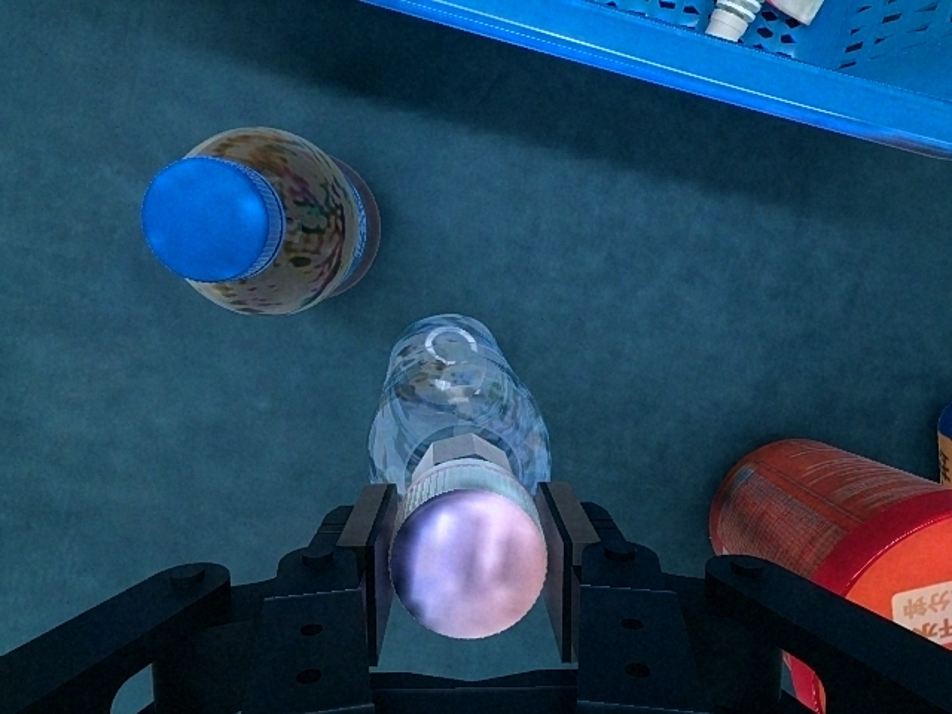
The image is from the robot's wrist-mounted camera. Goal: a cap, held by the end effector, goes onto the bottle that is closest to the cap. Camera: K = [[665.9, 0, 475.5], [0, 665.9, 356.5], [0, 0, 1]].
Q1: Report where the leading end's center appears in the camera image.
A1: [467, 528]
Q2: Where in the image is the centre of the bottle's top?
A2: [466, 507]
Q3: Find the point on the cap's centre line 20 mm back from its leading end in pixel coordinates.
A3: [468, 565]
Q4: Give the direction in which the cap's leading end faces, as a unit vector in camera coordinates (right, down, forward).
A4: [-0.02, -0.10, 0.99]
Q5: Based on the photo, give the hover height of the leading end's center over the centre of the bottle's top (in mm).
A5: 9.9 mm
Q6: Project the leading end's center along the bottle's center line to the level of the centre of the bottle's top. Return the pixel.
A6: [465, 510]
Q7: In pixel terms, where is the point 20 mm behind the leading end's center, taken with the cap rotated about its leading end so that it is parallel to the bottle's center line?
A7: [473, 573]
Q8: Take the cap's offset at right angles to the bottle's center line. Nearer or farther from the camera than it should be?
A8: farther
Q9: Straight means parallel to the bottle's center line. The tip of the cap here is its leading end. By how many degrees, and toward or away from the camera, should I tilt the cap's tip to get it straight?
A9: 5 degrees, toward the camera.
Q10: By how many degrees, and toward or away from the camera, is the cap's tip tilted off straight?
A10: 5 degrees, away from the camera.
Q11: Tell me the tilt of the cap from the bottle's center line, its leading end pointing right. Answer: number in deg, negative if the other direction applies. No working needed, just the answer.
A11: 2
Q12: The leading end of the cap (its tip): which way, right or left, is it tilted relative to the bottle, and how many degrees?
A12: Right, 2°
